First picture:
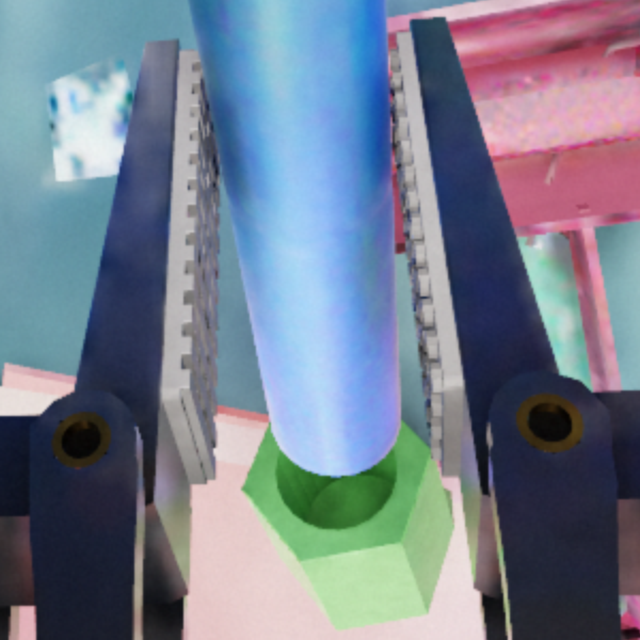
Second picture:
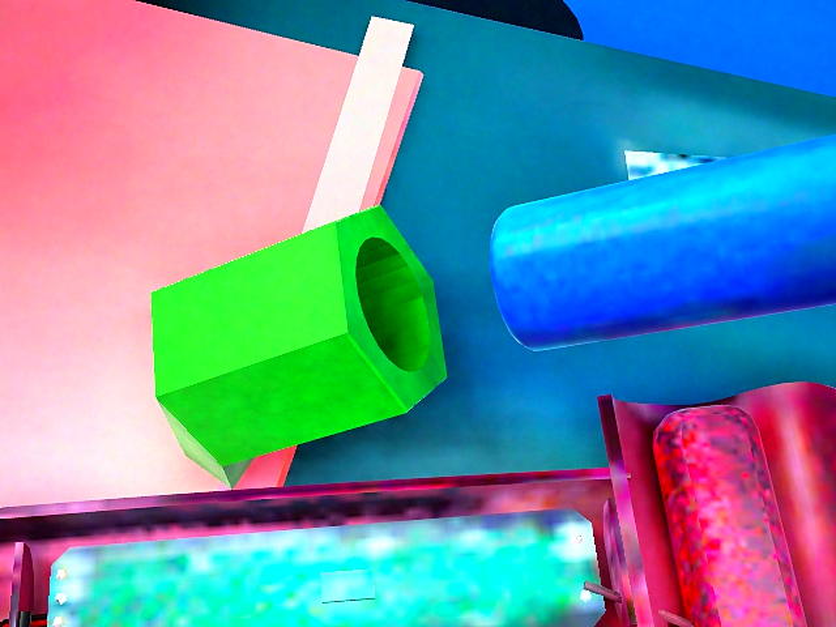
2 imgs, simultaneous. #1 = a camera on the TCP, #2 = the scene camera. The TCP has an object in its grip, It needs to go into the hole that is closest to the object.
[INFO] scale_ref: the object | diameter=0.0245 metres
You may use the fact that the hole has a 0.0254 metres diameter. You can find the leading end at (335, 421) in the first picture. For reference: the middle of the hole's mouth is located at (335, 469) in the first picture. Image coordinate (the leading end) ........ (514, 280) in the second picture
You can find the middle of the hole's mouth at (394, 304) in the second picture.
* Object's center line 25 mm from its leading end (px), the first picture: (327, 350)
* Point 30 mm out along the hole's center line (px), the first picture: (307, 402)
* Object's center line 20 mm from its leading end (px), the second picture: (629, 259)
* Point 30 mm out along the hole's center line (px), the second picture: (544, 252)
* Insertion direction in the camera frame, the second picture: [-0.86, 0.29, 0.42]
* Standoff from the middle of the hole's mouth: 25 mm
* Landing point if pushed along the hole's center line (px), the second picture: (391, 322)
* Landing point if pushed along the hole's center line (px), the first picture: (356, 475)
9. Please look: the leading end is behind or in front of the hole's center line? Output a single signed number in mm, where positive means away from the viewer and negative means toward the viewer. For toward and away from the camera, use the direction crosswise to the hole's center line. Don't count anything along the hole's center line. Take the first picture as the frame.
-3
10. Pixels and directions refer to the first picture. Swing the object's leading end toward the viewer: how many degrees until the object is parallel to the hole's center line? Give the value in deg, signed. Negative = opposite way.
0
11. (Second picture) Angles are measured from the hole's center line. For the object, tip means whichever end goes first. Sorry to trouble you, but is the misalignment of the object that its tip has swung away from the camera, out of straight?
Yes
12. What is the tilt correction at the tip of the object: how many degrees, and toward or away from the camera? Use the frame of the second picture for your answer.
2° toward the camera
